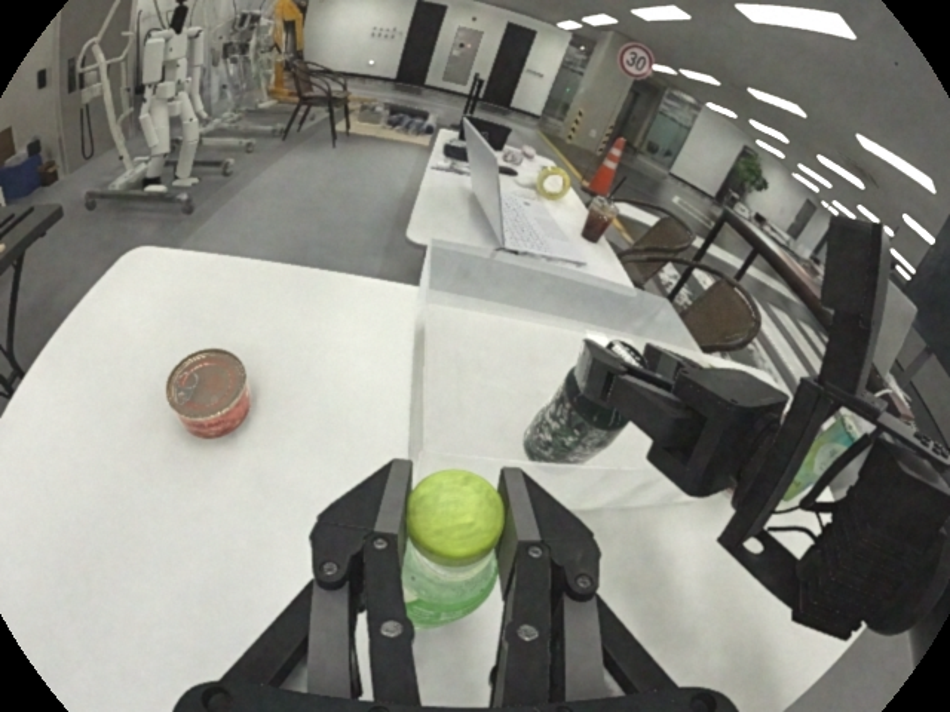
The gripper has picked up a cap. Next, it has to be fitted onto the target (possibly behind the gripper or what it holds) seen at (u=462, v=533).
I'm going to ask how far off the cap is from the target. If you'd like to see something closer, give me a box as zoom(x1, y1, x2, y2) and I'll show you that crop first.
zoom(340, 430, 550, 640)
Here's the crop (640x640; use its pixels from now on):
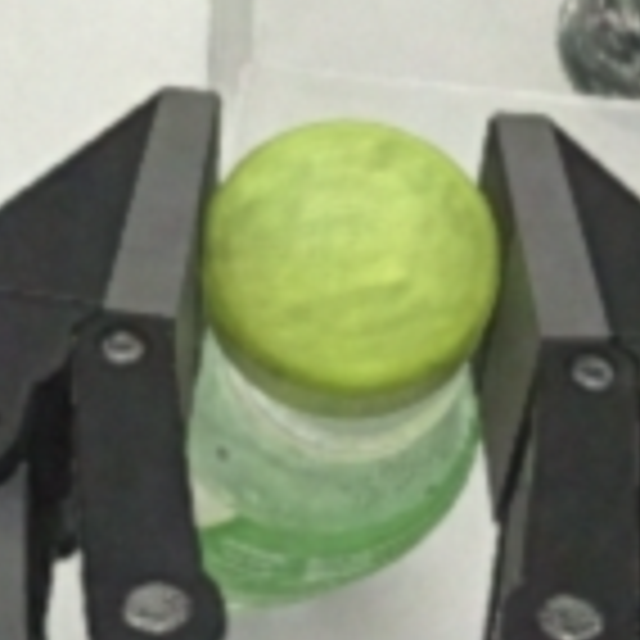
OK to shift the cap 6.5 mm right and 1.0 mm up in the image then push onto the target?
Not yet. Swing the cap's top 10° right, pivoting on its lower end. Then make that move, and push it straight on.
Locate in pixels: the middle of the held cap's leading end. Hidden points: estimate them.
(345, 283)
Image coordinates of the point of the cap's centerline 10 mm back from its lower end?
(351, 250)
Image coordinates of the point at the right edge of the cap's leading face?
(488, 287)
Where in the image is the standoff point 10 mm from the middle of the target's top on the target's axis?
(395, 291)
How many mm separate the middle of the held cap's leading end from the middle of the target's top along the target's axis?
13.8 mm
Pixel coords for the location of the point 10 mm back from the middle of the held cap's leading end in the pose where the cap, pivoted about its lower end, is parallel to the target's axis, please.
(369, 252)
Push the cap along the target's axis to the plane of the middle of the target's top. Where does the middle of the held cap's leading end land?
(318, 319)
